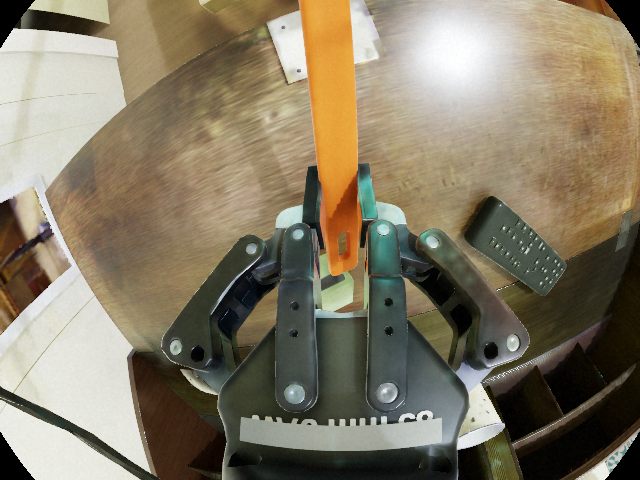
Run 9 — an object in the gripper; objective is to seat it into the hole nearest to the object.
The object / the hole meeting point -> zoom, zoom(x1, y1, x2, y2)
zoom(260, 190, 410, 340)
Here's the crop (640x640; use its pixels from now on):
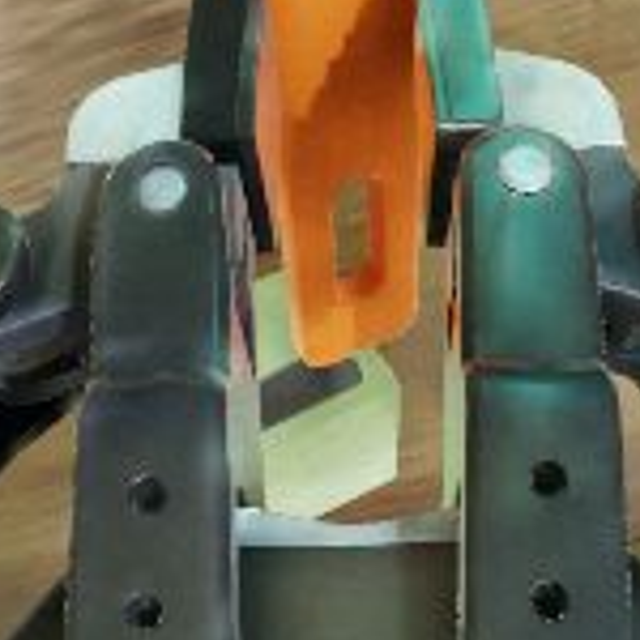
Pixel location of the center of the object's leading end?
[356, 340]
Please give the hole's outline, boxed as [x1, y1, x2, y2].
[220, 347, 354, 438]
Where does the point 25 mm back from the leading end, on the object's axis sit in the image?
[351, 241]
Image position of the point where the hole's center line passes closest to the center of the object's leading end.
[279, 345]
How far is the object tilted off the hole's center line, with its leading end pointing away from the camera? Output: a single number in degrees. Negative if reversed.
-8
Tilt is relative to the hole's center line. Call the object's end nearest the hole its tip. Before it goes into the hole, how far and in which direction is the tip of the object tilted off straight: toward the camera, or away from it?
8° toward the camera
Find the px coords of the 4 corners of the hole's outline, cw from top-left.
[220, 401], [333, 347], [354, 383], [240, 438]
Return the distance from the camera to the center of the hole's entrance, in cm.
19.5 cm
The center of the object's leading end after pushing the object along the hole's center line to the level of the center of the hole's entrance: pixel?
[357, 387]
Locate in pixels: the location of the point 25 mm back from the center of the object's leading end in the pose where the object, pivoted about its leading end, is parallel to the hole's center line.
[353, 260]
